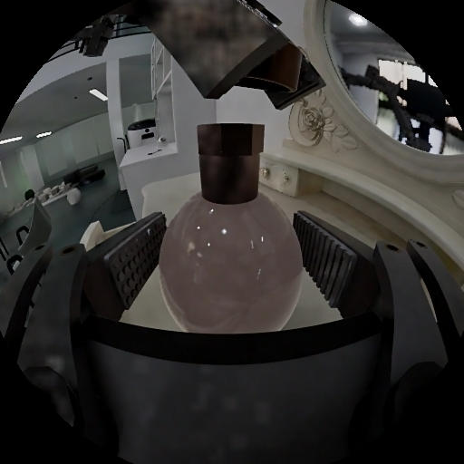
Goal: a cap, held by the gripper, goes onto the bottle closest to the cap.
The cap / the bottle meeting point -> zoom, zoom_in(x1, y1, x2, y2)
zoom_in(120, 0, 320, 200)
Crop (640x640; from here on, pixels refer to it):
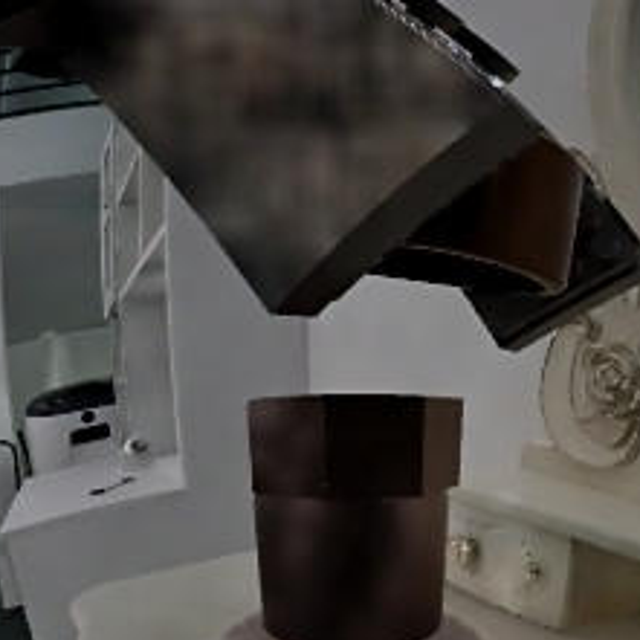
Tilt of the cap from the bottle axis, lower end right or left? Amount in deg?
Left, 7 deg
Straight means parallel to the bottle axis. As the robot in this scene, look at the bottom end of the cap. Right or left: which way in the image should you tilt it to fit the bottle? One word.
right
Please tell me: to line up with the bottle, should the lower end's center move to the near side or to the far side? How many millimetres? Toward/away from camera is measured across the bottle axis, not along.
Hard to tell from this view: somewhere between 18 mm to the near side and 4 mm to the far side. I'd look again from closer, or from another side.
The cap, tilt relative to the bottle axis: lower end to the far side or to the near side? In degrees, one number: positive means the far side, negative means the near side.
5
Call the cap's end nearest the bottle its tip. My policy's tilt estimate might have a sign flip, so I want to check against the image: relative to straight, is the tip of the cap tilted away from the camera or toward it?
The tip is tilted away from the camera.
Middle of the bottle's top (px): [350, 394]
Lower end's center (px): [420, 268]
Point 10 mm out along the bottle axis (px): [349, 306]
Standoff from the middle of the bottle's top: 14 mm
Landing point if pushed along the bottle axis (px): [419, 394]
